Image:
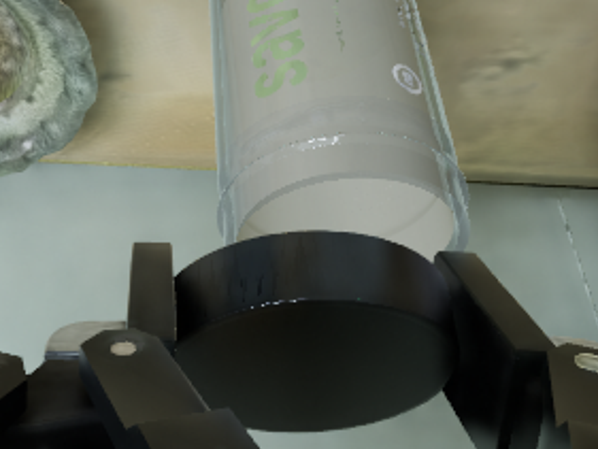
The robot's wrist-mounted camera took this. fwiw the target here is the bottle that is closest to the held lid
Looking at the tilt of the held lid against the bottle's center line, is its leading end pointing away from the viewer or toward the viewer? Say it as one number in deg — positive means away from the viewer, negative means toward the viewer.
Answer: -1
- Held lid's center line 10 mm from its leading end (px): x=305, y=361

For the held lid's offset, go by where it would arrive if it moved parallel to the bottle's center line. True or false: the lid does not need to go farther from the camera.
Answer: False
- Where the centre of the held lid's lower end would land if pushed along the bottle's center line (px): x=292, y=239
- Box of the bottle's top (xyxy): [223, 171, 471, 308]
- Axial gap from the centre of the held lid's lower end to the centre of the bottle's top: 15.4 mm

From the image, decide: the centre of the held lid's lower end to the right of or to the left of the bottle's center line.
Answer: Left

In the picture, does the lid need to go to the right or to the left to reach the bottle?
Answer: It needs to go to the right.
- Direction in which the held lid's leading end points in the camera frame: [0.03, -0.78, 0.63]
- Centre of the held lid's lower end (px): x=299, y=310
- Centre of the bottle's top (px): x=344, y=246
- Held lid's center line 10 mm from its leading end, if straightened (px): x=305, y=361
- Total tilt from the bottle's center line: 1 degree
